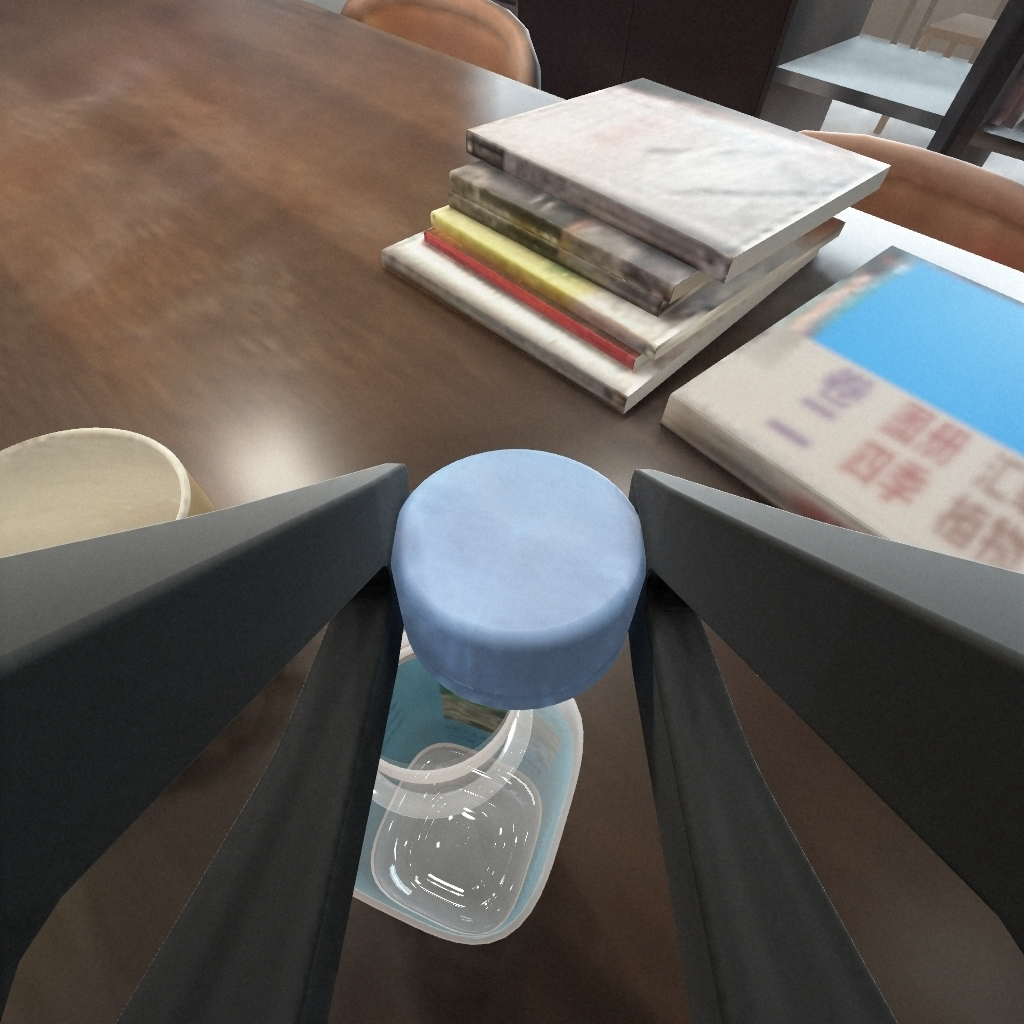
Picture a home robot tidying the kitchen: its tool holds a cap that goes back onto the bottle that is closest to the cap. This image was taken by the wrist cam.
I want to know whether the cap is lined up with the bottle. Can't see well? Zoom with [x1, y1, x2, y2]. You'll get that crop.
[230, 350, 860, 980]
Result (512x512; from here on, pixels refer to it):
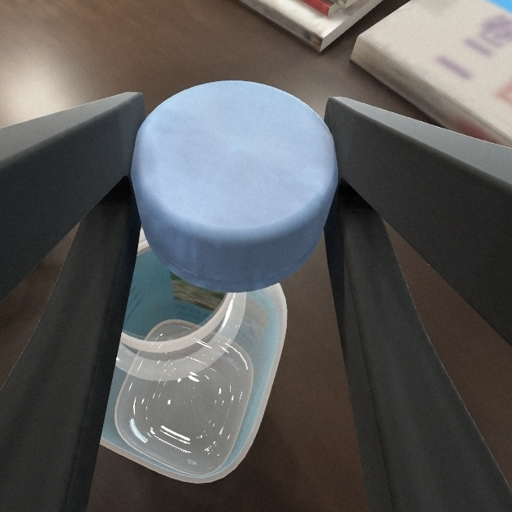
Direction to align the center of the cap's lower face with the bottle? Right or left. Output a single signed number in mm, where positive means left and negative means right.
12.4
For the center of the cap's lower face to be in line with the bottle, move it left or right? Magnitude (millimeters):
left, 12.4 mm
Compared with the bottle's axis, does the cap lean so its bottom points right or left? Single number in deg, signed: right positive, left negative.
1
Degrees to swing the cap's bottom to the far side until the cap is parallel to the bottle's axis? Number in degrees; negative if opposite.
4
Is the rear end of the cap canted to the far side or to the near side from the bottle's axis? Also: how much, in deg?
far side, 4°
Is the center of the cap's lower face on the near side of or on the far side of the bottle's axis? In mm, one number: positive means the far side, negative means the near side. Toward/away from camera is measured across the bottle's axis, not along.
5.3
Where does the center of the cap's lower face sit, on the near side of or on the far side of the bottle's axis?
far side
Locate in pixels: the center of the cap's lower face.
(232, 205)
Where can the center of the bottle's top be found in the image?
(162, 263)
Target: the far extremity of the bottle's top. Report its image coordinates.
(163, 196)
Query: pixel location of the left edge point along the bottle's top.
(84, 266)
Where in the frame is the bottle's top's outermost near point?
(160, 344)
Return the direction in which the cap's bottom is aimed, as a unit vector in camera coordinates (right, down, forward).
[-0.02, 0.66, 0.75]
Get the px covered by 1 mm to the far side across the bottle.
5.4
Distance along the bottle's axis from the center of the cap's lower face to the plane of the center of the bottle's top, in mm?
10.3 mm
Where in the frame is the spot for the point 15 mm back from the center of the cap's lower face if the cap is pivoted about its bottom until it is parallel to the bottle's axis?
(237, 155)
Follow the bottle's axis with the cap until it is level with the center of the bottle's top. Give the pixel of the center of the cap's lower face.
(229, 232)
